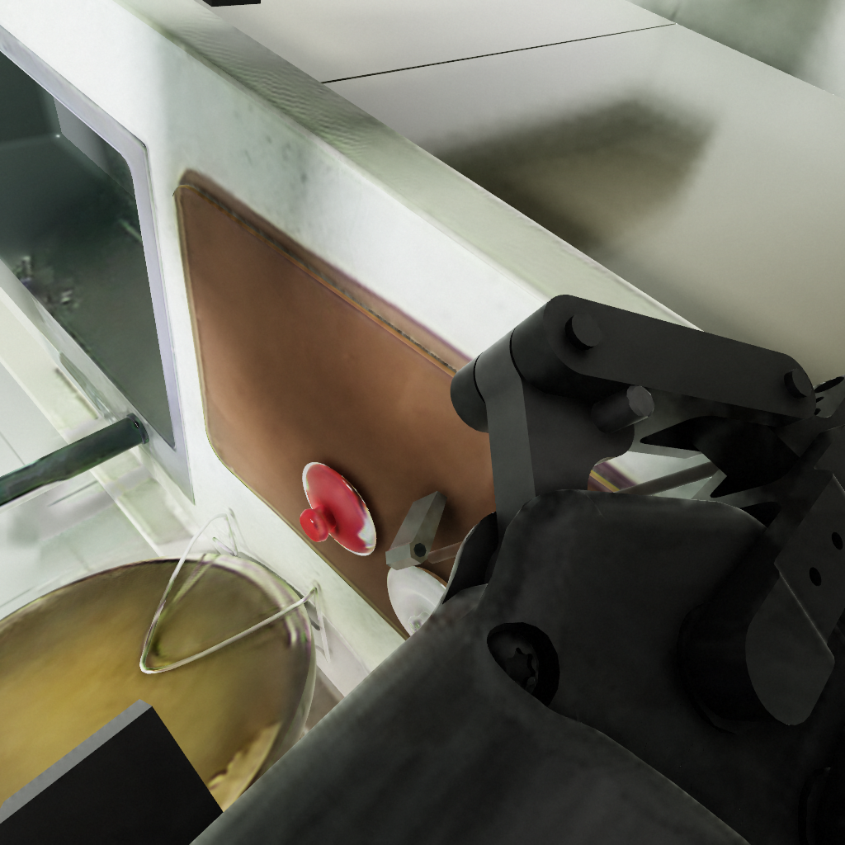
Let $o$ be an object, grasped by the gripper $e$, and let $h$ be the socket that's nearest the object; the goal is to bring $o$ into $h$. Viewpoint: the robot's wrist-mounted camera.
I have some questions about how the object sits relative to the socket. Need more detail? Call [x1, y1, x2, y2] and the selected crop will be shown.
[380, 510, 480, 610]
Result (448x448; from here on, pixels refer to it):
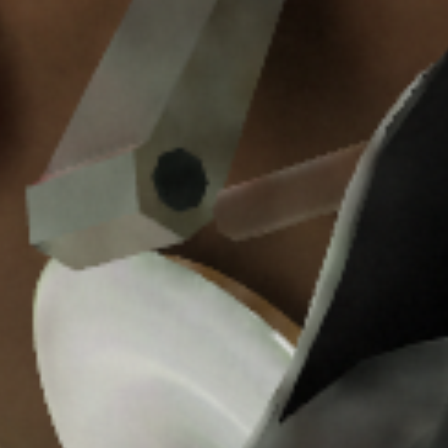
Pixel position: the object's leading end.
[228, 216]
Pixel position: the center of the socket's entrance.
[180, 180]
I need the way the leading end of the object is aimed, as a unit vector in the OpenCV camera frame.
[-0.48, 0.34, 0.81]
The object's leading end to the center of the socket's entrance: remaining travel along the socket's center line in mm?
17 mm
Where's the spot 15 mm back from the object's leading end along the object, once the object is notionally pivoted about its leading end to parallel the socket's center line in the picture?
[294, 196]
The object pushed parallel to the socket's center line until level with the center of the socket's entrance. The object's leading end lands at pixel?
[159, 235]
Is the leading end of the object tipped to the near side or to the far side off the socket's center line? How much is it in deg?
0°
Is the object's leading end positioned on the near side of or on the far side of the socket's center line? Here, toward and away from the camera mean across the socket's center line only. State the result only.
near side
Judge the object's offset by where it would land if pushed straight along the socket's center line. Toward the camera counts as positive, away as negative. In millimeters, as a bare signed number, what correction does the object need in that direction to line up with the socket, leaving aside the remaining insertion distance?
-5
